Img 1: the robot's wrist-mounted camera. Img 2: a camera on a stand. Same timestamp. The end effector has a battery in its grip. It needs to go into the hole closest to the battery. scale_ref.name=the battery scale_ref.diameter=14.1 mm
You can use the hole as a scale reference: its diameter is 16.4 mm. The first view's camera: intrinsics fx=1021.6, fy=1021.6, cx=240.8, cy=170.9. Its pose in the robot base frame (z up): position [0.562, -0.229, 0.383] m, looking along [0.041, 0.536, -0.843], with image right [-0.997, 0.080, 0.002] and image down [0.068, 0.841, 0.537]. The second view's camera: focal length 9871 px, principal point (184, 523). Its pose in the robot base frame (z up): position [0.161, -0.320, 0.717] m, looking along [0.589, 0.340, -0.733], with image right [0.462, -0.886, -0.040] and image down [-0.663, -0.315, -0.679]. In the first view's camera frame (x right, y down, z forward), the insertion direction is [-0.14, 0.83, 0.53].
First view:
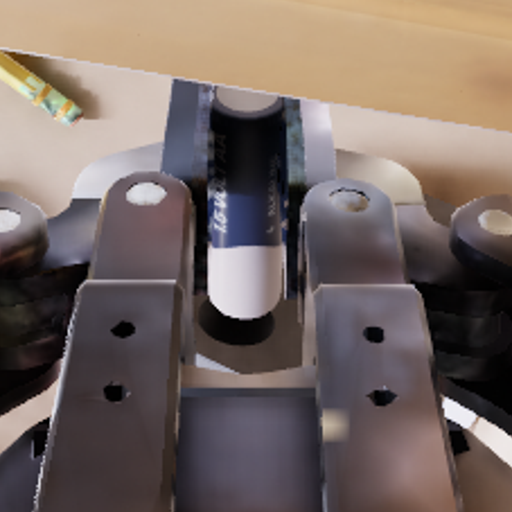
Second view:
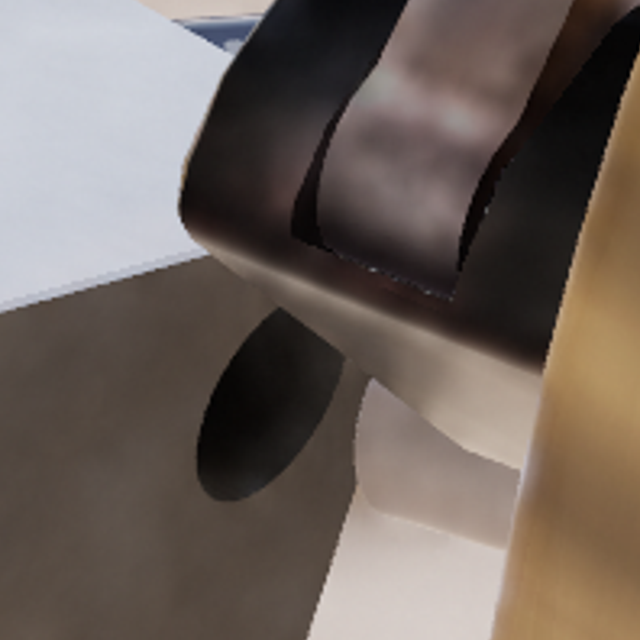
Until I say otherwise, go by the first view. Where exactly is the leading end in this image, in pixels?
(244, 296)
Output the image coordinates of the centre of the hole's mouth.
(235, 318)
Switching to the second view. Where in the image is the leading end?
(393, 410)
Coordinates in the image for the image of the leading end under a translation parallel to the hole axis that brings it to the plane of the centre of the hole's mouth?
(267, 337)
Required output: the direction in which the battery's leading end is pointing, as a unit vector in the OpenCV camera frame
[-0.83, -0.26, 0.50]
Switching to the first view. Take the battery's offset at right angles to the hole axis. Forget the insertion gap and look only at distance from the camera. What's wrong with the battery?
Too close to the camera.
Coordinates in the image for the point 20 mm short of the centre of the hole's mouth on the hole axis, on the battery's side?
(250, 242)
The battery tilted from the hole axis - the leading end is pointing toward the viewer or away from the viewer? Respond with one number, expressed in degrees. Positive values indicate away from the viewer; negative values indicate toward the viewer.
10
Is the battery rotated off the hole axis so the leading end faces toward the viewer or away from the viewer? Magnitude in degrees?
10° away
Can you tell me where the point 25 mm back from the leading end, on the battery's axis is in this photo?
(246, 204)
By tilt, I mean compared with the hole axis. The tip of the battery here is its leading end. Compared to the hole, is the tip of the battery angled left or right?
Right.
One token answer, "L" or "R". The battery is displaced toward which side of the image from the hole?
R
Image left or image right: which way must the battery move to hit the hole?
Image left
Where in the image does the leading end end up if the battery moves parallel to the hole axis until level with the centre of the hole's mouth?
(236, 339)
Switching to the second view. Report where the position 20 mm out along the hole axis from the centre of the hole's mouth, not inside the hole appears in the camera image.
(495, 528)
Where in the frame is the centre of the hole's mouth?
(272, 397)
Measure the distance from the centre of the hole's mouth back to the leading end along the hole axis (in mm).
11.2
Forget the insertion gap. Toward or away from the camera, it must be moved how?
Away from the camera
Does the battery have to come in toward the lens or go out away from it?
out
